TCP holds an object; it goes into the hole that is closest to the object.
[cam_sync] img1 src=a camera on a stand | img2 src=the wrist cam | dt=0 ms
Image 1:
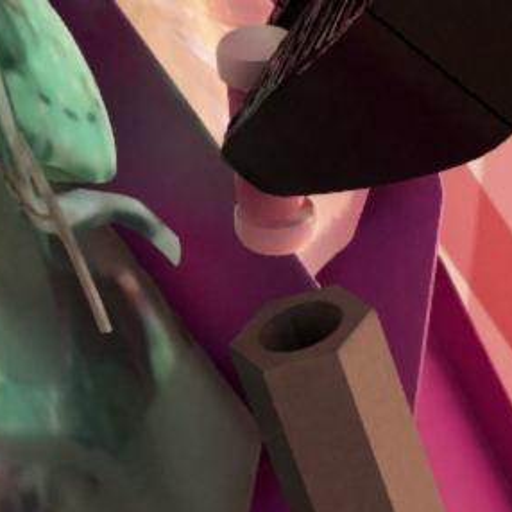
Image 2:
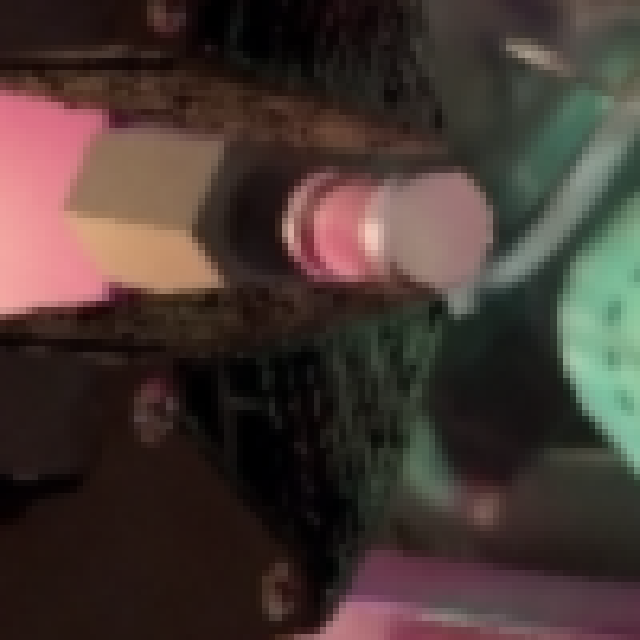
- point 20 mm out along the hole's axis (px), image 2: (358, 231)
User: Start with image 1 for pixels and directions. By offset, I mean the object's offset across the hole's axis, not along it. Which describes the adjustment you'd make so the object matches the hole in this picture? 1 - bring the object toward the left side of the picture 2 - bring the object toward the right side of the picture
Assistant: 1
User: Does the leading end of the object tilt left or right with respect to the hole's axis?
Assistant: left
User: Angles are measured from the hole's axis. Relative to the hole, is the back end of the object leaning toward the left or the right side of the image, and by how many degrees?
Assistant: Toward the right side, 15 degrees
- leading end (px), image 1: (277, 235)
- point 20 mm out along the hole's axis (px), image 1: (261, 220)
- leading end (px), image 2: (333, 224)
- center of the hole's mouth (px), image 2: (275, 220)
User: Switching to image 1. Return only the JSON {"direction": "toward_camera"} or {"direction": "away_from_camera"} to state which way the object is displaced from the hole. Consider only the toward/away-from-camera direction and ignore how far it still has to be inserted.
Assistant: {"direction": "toward_camera"}
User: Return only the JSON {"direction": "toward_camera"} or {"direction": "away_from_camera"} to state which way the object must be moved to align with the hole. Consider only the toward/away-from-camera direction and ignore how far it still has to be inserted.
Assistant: {"direction": "away_from_camera"}
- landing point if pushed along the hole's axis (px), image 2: (263, 215)
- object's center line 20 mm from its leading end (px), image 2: (382, 235)
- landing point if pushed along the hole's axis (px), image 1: (310, 326)
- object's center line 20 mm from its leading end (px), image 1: (272, 122)
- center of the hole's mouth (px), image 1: (300, 326)
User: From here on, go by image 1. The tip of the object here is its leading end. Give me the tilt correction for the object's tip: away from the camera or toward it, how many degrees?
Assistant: Toward the camera, 6°
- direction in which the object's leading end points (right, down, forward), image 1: [0.08, 0.83, 0.55]
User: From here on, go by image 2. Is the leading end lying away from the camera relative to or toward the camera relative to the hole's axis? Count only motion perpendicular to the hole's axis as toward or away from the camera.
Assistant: toward
